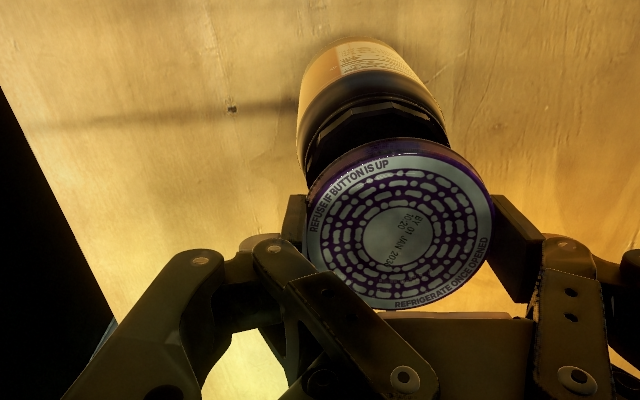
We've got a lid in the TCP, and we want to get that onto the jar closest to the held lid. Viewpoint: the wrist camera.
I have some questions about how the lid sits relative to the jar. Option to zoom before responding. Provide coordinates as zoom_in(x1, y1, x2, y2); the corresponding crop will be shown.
zoom_in(230, 100, 510, 380)
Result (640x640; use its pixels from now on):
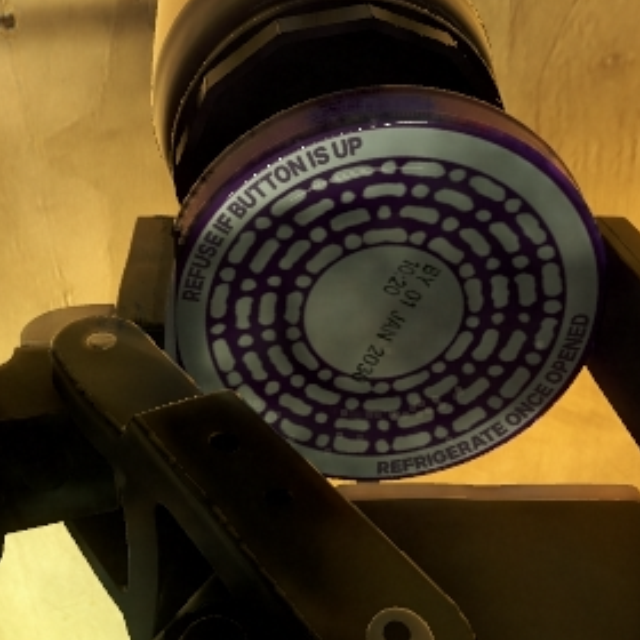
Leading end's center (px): (375, 285)
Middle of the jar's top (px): (344, 180)
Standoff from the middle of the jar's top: 27 mm

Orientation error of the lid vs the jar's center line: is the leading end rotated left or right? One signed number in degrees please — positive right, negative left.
+0.6

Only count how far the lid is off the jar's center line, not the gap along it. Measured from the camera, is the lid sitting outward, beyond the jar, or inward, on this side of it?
Outward

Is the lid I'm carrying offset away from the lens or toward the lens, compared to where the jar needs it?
It's offset away from the lens.
